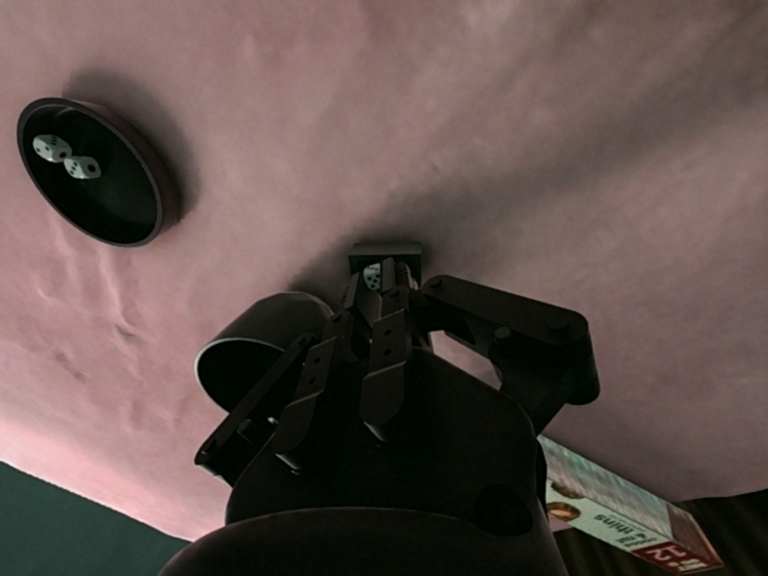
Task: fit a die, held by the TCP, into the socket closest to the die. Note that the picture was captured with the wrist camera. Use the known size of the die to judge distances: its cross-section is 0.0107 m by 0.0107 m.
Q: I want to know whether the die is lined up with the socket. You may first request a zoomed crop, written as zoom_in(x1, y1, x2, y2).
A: zoom_in(330, 230, 430, 330)
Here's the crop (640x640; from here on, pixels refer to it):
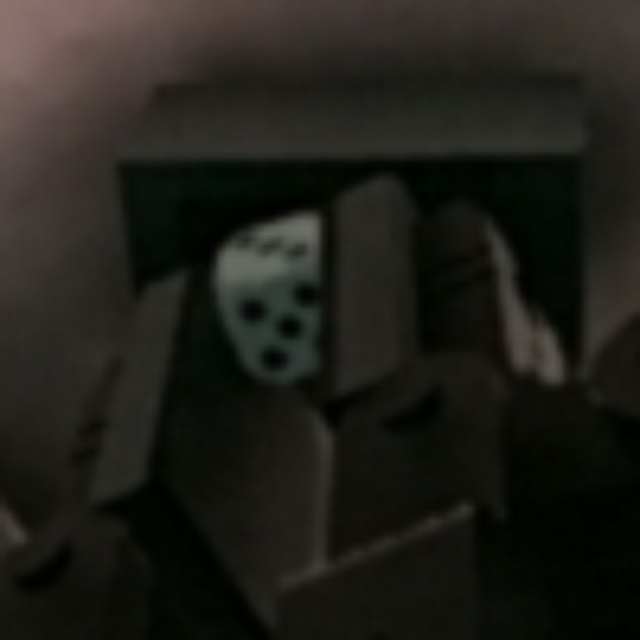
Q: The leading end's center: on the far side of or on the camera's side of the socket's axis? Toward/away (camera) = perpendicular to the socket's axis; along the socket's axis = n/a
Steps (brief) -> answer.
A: Leading end at (293, 268), socket at (257, 262)
Gap along the axis ≈ 3.9 mm
Pushed straight in, it lands at (299, 249)
Its miss has a component of 26.0 px towards the camera
Scale that way ≈ 9.44 px/mm
Offset = 26.0 / 9.44 = 2.8 mm
So: camera's side
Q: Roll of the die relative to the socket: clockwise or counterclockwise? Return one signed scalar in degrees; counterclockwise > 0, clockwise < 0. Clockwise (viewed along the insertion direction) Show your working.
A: Across its leading end, its midline runs from (239, 285) to (349, 251)
Matched to the socket, that would run from (235, 272) to (352, 265)
So it's rolled about 15° counterclockwise
So: 15
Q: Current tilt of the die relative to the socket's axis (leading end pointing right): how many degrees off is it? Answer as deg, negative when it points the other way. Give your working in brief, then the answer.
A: Leading end at (293, 268)
10 mm back along its center line: (290, 323)
If it were straight, that would be at (277, 321)
The difference has a component of 13.0 px right
At about 11.58 px/mm, that's 13.0 / 11.58 = 1.1 mm
Its tail end leans asin(1.1 / 10) = 6° that way, so its leading end points left
So: -6
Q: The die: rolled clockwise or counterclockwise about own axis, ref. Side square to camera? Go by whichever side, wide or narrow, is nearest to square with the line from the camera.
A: counterclockwise
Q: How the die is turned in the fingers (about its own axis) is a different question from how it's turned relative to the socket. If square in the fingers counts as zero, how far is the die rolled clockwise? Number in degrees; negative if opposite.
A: 8
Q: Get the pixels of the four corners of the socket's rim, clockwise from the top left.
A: (189, 207), (313, 205), (323, 316), (203, 317)
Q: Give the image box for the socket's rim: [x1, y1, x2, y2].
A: [189, 205, 323, 317]
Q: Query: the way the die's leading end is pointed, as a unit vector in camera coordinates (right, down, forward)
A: [0.01, -0.52, 0.85]
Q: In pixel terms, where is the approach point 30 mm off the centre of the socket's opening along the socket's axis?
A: (196, 433)
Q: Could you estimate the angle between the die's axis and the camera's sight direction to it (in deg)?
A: 28
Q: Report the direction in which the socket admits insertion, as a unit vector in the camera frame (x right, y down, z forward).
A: [0.12, -0.50, 0.86]
